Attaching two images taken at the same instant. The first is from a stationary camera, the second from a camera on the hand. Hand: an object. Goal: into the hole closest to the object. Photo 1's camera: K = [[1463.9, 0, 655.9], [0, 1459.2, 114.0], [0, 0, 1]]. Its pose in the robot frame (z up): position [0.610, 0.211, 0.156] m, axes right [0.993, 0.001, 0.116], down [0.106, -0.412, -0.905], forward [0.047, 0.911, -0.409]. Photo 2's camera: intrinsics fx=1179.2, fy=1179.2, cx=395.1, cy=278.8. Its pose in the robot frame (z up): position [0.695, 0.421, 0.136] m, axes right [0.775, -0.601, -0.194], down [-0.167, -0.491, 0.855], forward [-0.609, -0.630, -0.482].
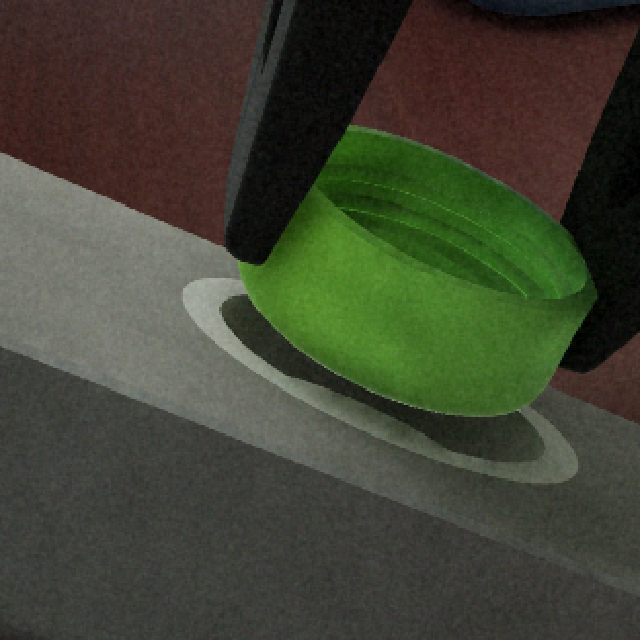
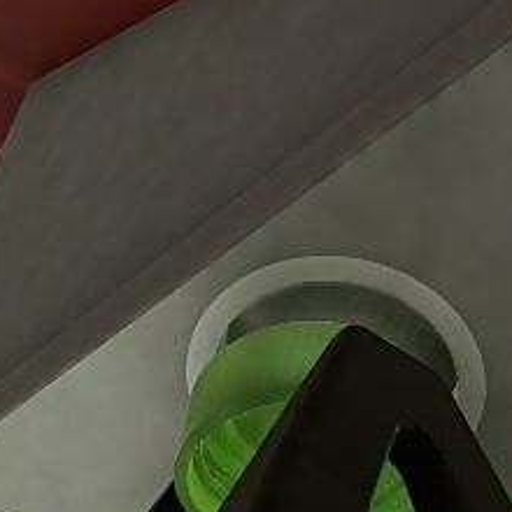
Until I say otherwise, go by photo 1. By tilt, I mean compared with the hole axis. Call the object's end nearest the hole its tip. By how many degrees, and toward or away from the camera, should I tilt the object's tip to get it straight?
12.5 degrees, toward the camera.
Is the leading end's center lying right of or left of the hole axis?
left
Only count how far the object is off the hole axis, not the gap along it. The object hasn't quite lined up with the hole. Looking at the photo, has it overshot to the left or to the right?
It has overshot to the left.
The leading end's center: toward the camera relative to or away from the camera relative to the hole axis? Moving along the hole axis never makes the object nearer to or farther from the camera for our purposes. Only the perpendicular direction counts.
away
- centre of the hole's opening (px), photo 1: (386, 375)
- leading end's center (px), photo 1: (389, 325)
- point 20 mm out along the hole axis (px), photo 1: (482, 180)
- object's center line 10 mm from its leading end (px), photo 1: (436, 235)
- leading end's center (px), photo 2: (311, 402)
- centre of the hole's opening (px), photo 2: (333, 386)
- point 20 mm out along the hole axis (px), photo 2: (305, 489)
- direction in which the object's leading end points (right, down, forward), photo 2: [-0.02, -0.65, 0.76]
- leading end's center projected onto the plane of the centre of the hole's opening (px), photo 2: (316, 383)
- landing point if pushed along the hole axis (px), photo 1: (370, 363)
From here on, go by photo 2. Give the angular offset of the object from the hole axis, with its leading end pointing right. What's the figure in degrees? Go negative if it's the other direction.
-9.8
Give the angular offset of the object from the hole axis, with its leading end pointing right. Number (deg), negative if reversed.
-9.8
